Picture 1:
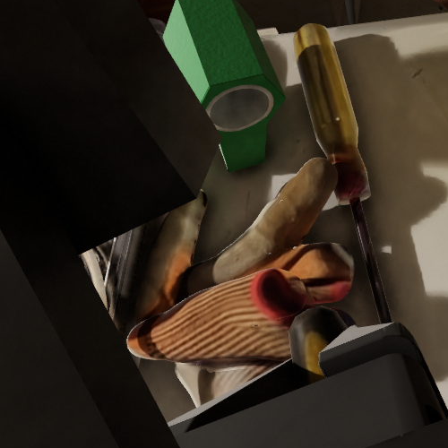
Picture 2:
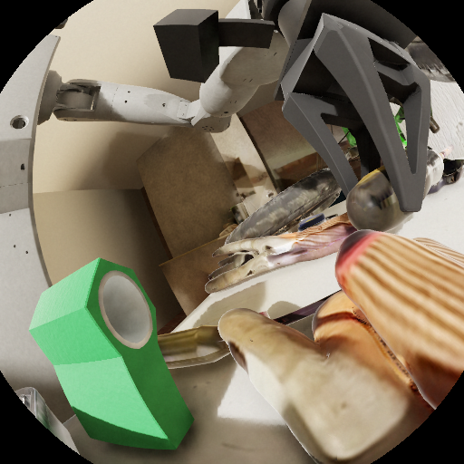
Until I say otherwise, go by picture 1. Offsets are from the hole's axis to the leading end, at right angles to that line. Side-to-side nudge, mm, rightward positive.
3.6 mm
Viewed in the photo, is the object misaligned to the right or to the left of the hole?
Left
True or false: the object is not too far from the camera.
False
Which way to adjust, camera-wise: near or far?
Near.
